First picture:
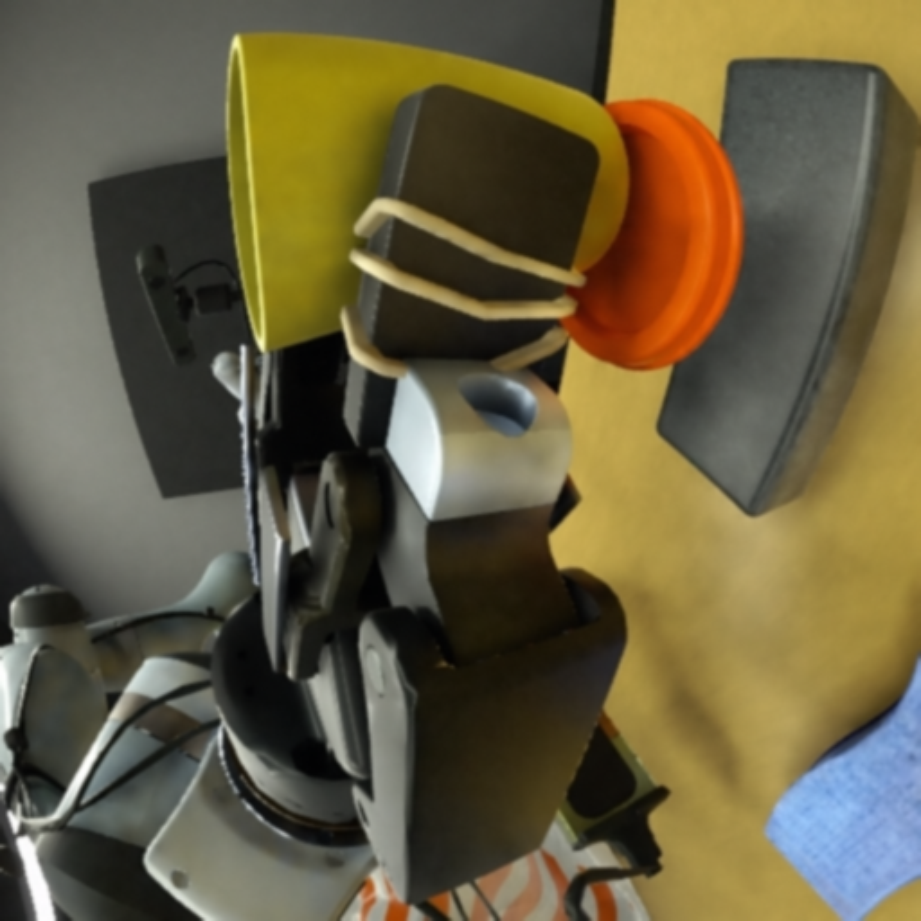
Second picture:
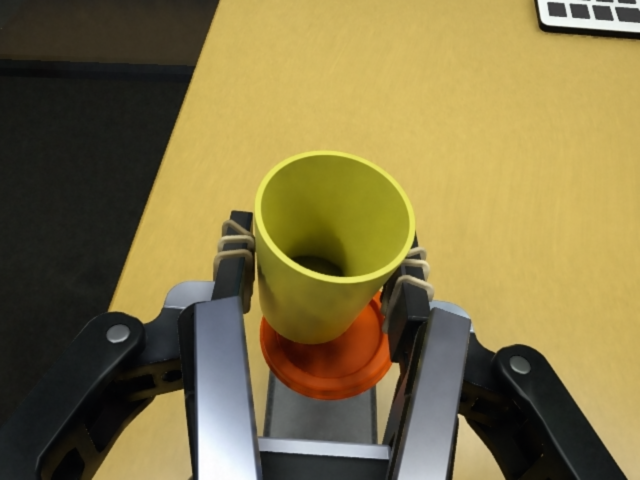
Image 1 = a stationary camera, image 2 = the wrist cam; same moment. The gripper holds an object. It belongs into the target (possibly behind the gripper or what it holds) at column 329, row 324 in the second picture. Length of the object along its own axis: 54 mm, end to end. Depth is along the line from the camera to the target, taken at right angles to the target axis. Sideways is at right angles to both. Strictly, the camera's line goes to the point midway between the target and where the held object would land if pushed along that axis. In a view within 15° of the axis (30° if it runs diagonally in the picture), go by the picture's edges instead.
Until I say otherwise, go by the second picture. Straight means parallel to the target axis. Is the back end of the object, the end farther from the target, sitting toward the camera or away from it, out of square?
Toward the camera
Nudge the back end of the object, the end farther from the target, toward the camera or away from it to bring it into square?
Away from it
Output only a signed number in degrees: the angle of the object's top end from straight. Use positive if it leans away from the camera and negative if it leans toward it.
-3
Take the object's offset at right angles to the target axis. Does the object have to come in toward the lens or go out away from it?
in
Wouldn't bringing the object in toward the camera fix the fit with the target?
Yes
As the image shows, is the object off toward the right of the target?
No
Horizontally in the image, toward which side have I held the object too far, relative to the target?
The left.
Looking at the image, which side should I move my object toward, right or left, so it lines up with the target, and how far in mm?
Right, 8 mm
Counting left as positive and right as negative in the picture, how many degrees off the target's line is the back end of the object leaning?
-10°
